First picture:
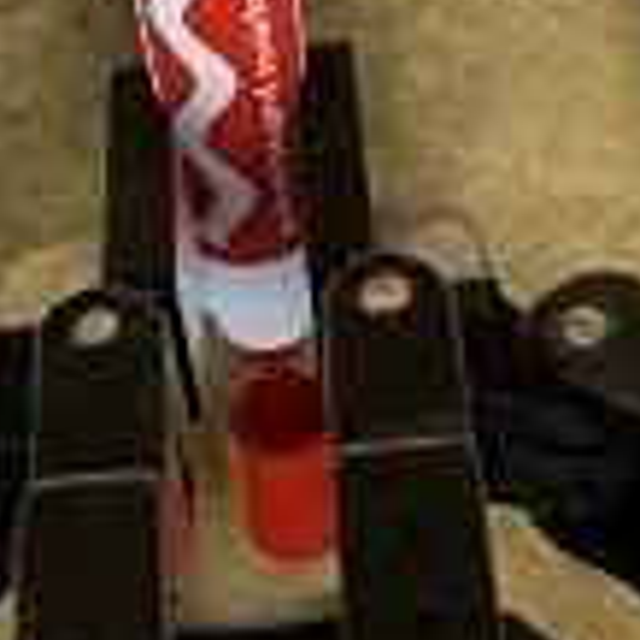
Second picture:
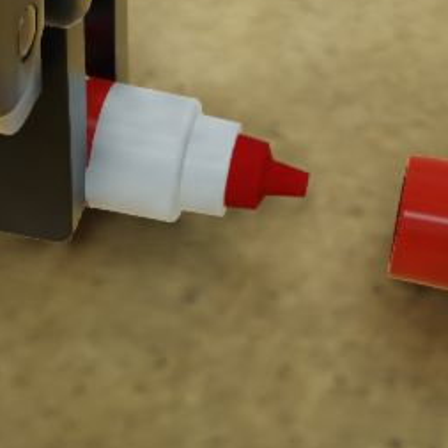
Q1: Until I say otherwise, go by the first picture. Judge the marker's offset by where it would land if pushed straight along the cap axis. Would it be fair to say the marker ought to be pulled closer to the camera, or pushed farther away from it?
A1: pushed
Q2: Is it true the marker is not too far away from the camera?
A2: Yes
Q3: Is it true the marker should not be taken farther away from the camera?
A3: No
